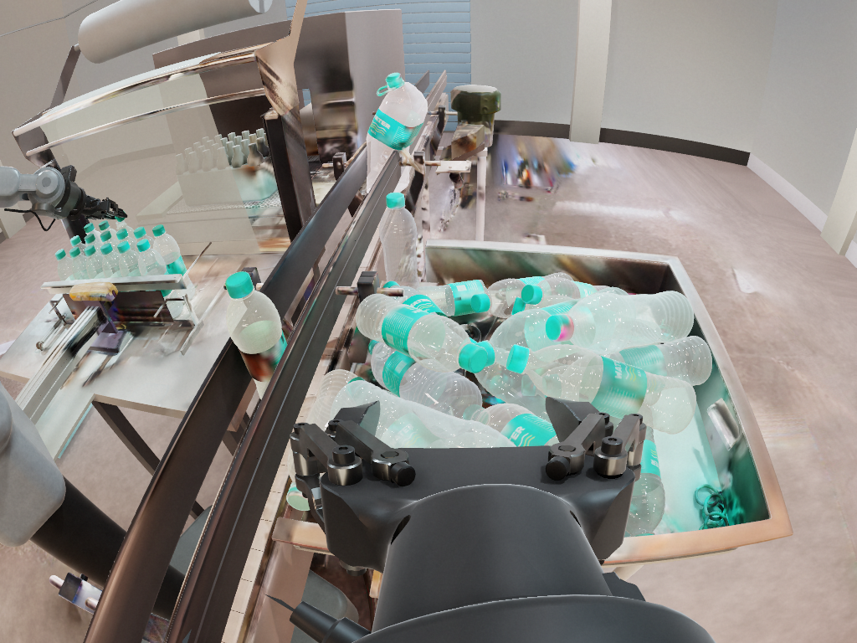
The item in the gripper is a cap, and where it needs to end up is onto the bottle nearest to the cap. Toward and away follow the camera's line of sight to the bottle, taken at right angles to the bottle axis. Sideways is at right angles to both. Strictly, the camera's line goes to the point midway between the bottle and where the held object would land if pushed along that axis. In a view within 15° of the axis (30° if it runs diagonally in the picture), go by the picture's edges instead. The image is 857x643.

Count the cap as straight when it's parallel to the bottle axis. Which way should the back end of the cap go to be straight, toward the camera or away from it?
Away from the camera, by 17°.
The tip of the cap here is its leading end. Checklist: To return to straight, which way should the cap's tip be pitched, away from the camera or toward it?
The tip should be pitched 17° toward the camera.
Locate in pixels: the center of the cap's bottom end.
(122, 217)
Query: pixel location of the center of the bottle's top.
(119, 221)
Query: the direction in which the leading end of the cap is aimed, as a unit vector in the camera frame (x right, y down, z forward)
[0.05, 0.45, 0.89]
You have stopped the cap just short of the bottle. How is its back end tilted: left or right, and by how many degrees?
Left, 16°
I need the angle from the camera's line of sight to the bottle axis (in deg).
73
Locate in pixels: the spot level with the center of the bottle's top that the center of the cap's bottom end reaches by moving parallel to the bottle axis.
(123, 220)
